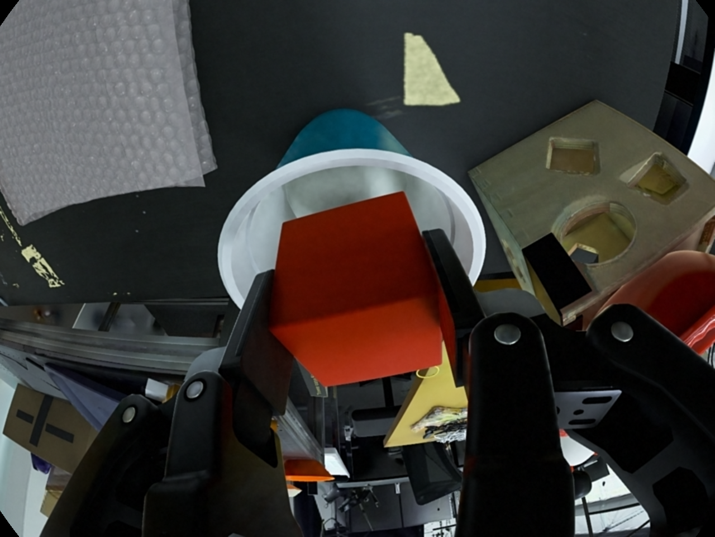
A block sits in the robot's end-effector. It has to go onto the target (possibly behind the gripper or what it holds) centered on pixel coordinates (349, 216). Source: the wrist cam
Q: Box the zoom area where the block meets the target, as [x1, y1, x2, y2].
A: [190, 120, 500, 430]
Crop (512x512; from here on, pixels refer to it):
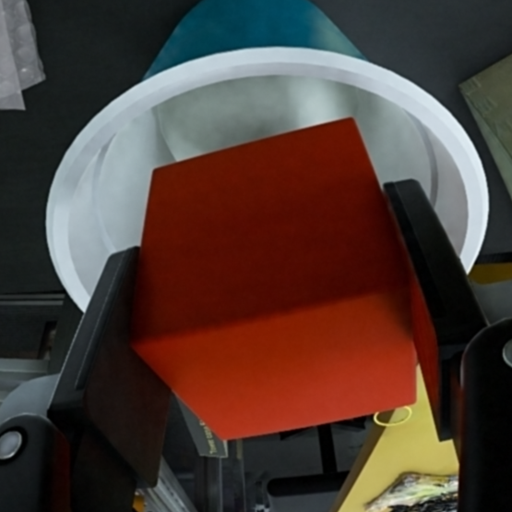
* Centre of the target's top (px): (262, 158)
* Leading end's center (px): (275, 214)
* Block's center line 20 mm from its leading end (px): (283, 280)
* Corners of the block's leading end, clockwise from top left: (151, 167), (353, 114), (376, 253), (217, 289)
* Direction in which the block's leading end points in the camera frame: [-0.08, -0.72, 0.69]
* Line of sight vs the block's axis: 43°
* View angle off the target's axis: 35°
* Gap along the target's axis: 29.0 mm
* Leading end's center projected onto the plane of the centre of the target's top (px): (268, 145)
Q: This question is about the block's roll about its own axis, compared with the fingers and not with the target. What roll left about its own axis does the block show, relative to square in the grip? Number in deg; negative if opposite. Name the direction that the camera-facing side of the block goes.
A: -1
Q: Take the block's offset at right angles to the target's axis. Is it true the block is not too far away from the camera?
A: Yes
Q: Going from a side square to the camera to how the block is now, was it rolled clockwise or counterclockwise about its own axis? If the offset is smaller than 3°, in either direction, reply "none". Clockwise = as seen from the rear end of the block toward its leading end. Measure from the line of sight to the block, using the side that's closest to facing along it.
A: Counterclockwise
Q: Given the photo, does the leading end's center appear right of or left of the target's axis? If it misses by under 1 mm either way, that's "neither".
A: Right
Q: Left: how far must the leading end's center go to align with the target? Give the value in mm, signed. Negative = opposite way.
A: 1.9
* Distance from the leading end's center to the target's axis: 4.6 mm
